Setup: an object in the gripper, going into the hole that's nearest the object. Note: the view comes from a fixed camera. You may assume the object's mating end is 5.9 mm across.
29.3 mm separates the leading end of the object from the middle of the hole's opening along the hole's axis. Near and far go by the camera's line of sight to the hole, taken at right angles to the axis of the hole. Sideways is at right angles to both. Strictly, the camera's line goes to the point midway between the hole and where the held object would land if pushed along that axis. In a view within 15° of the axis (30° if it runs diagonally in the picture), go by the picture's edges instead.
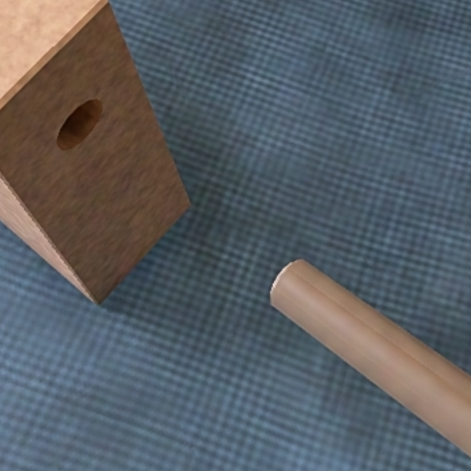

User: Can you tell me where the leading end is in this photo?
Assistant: (284, 279)
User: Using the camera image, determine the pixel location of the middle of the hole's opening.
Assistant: (79, 124)
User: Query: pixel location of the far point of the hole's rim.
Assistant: (90, 133)
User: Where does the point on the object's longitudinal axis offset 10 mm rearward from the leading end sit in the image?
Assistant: (369, 341)
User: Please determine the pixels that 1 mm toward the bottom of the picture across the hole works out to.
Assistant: 9.6
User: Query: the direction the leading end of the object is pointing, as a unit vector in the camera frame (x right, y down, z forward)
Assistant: [-0.77, -0.48, 0.42]
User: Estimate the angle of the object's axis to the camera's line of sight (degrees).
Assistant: 71°
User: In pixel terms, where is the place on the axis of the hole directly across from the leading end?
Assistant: (290, 296)
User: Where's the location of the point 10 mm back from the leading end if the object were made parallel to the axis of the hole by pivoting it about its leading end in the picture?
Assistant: (368, 347)
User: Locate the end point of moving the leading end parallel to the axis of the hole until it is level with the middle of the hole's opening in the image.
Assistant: (64, 101)
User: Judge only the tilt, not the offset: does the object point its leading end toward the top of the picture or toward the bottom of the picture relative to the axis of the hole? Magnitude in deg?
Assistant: Down, 3°
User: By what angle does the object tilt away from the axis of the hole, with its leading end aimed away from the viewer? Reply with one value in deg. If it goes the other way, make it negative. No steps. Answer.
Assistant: 5
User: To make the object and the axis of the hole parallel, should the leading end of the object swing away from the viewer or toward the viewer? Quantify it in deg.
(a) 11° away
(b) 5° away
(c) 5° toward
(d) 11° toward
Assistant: c
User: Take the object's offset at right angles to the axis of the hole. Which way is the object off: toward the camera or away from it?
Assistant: Toward the camera, 6 mm.
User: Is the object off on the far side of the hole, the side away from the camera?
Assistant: No
